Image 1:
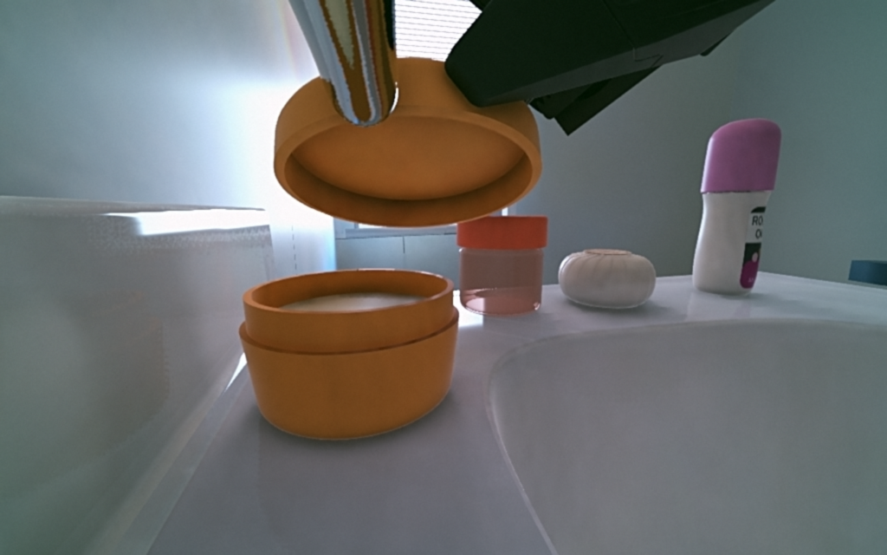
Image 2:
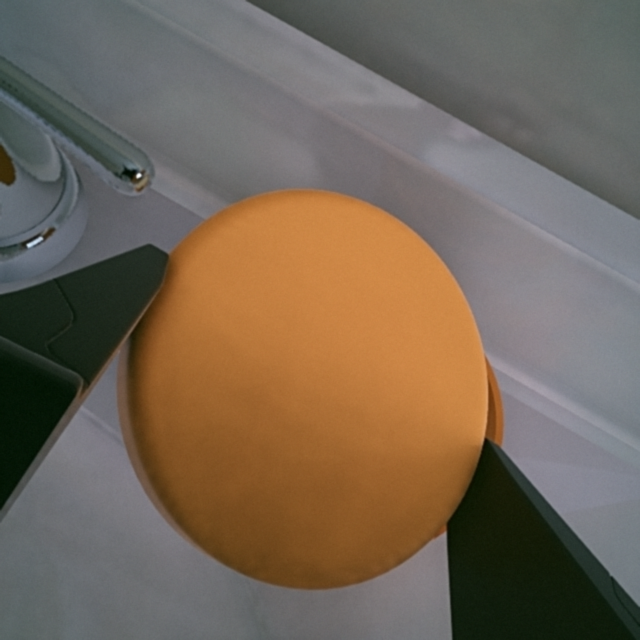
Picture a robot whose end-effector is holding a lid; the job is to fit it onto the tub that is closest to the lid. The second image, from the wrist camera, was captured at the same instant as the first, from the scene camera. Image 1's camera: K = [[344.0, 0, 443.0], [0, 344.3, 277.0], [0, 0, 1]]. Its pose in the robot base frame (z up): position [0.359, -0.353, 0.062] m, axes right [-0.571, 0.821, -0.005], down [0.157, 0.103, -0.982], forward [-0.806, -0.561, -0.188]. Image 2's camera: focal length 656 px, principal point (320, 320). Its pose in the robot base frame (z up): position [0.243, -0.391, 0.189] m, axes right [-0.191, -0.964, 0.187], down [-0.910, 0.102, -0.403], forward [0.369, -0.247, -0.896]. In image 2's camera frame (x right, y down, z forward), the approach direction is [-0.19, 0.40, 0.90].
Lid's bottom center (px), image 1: (412, 189)
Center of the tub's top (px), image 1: (355, 284)
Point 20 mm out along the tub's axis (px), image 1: (352, 225)
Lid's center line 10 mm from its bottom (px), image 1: (411, 157)
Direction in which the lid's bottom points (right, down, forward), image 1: [0.05, 0.98, -0.17]
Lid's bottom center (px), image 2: (307, 383)
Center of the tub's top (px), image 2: (377, 400)
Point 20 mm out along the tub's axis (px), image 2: (400, 374)
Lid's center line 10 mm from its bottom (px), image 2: (330, 379)
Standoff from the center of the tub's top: 30.7 mm
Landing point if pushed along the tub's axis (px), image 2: (285, 424)
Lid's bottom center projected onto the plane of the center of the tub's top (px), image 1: (414, 292)
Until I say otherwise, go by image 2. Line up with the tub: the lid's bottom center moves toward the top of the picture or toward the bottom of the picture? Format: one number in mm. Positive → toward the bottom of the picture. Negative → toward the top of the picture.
-7.2
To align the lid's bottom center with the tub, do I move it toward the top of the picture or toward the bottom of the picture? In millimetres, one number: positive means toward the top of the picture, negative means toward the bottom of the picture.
7.2
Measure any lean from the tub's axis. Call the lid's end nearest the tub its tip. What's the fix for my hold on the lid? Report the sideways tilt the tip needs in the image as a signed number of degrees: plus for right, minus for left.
16.3°
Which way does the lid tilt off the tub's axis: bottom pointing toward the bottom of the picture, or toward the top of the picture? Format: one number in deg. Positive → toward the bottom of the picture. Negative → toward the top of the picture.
-12.3
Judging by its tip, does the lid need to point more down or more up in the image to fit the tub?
down
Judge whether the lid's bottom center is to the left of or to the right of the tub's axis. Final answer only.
Left
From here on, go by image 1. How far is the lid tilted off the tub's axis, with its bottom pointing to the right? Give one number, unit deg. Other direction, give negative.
-1.2
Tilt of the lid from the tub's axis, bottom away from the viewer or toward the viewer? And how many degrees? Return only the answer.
Toward, 20.6 degrees
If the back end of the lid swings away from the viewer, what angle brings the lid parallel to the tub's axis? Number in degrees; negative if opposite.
-20.6
